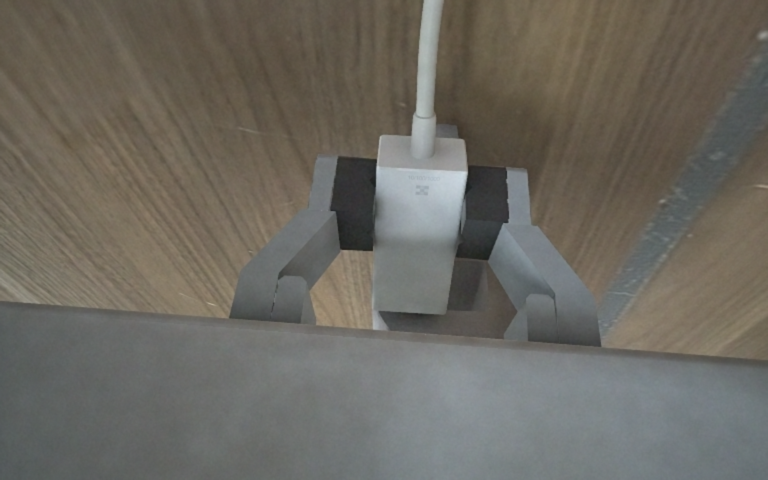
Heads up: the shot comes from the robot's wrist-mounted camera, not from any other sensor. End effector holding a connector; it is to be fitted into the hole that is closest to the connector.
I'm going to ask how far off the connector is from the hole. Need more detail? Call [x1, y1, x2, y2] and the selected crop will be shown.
[270, 80, 630, 440]
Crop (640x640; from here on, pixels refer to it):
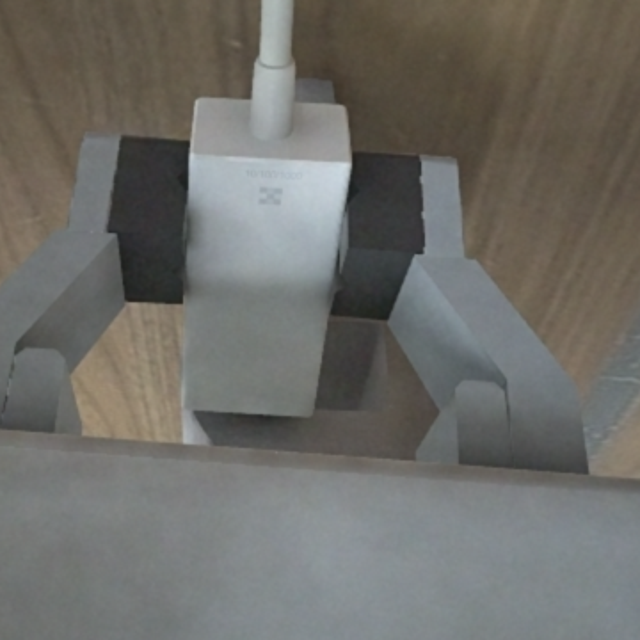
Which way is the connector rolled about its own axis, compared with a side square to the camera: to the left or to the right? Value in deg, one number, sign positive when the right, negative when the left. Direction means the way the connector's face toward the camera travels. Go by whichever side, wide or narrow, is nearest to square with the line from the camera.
2
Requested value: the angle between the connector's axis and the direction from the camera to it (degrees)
41°
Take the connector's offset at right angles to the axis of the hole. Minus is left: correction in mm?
12 mm
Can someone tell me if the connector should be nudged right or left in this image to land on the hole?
It should be nudged right.
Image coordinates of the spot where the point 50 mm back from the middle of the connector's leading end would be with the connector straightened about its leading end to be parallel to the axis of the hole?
(264, 181)
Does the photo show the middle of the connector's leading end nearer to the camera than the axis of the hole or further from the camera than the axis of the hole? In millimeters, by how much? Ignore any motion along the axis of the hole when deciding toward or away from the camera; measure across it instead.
Nearer, 6 mm
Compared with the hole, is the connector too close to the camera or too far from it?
Too close
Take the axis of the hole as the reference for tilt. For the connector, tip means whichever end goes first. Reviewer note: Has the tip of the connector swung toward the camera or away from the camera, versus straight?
The tip has swung 13° toward the camera.
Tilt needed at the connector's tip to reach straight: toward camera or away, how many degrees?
Away, 13°
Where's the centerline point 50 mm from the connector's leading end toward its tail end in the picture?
(268, 121)
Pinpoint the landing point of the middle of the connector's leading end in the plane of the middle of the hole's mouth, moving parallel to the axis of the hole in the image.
(247, 386)
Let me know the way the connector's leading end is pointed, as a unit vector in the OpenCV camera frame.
[-0.02, 0.73, 0.69]
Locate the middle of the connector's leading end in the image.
(247, 378)
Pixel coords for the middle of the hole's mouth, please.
(320, 363)
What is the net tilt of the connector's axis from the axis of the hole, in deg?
13°
